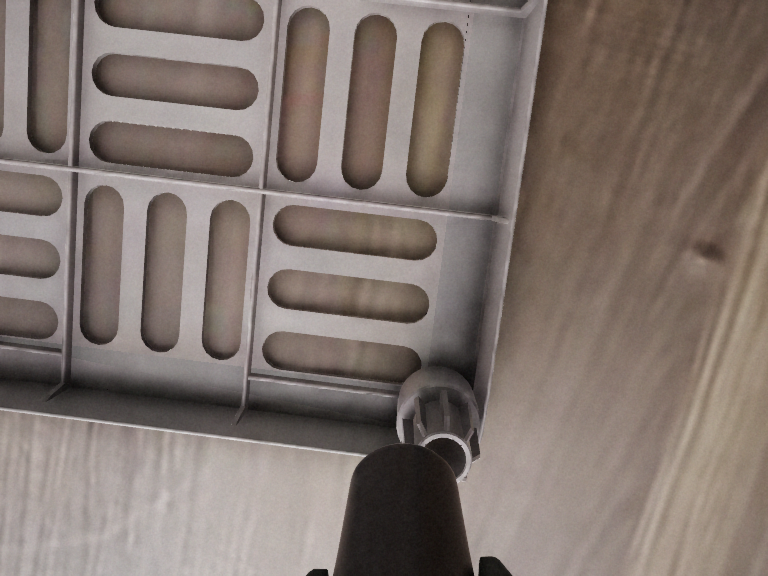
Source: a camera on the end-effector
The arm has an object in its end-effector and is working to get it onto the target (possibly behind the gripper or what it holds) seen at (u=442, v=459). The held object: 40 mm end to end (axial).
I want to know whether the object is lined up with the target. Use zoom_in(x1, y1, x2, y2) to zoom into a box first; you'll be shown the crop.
zoom_in(220, 296, 500, 576)
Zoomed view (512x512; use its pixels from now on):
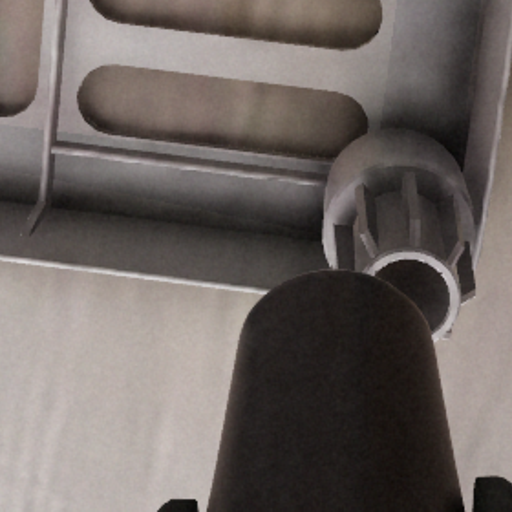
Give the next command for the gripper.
Swing the object's tail end 13 deg nearer to the camera, pivoting on its leading end. Shift the object 9.2 mm to the right and 3.5 mm further from the camera. Then slide it straight on.
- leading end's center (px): (335, 344)
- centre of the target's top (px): (407, 299)
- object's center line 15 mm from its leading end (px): (335, 441)
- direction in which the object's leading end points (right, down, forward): [0.03, -0.36, 0.93]
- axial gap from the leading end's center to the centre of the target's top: 18.8 mm
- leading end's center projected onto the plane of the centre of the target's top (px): (336, 277)
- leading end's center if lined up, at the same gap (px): (416, 369)
